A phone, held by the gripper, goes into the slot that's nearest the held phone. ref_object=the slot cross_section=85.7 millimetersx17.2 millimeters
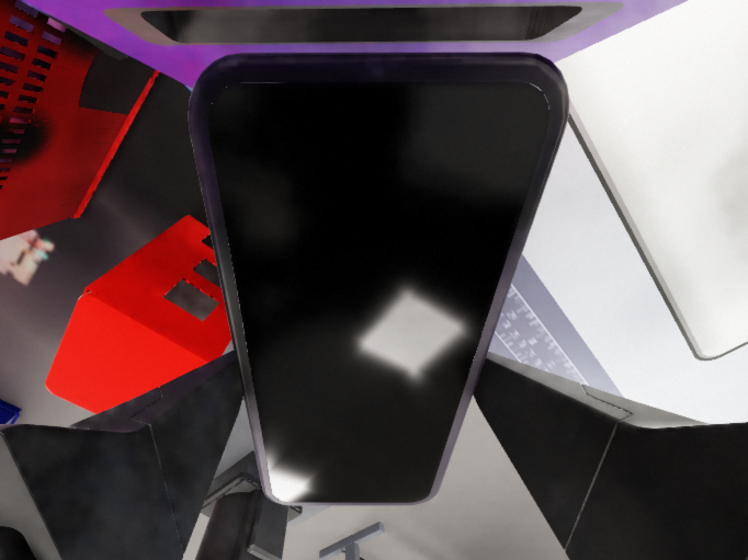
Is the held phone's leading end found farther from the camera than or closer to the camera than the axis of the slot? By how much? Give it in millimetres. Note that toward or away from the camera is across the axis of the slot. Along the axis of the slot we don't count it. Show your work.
Leading end at (379, 56), slot at (354, 27)
Gap along the axis ≈ 6.6 mm
Pushed straight in, it lands at (382, 12)
Its miss has a component of 13.6 px closer to the camera
Scale that way ≈ 2.12 px/mm
Offset = 13.6 / 2.12 = 6.4 mm
So: closer, 6.4 mm

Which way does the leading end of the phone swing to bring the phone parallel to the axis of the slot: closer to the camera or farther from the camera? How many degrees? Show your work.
Leading end at (379, 56)
50 mm back along its center line: (363, 282)
If it were straight, that would be at (364, 287)
The difference has a component of 4.2 px farther from the camera
At about 1.27 px/mm, that's 4.2 / 1.27 = 3.3 mm
Its rear end leans asin(3.3 / 50) = 4° that way, so its leading end points closer to the camera
So: farther, 4°

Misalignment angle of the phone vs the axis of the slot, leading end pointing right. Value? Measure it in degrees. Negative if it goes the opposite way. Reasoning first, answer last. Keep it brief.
Leading end at (379, 56)
50 mm back along its center line: (363, 282)
If it were straight, that would be at (364, 287)
The difference has a component of 0.4 px left
At about 3.54 px/mm, that's 0.4 / 3.54 = 0.1 mm
Its rear end leans asin(0.1 / 50) = 0° that way
So: 0

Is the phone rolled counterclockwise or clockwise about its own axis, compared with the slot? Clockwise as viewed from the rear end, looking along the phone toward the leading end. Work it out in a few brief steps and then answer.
Across its leading end, its midline runs from (216, 56) to (542, 55)
Matched to the slot, that would run from (218, 58) to (545, 54)
So it's rolled about 2° clockwise
So: clockwise

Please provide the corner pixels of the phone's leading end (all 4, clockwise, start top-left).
(206, 49), (561, 48), (526, 62), (224, 62)

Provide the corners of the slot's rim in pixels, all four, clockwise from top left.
(132, 10), (592, 5), (536, 40), (176, 43)

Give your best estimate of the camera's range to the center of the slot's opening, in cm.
8.8 cm

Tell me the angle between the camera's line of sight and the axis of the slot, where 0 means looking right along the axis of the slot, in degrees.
73°

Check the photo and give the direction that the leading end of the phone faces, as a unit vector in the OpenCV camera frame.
[0.00, -0.86, -0.51]
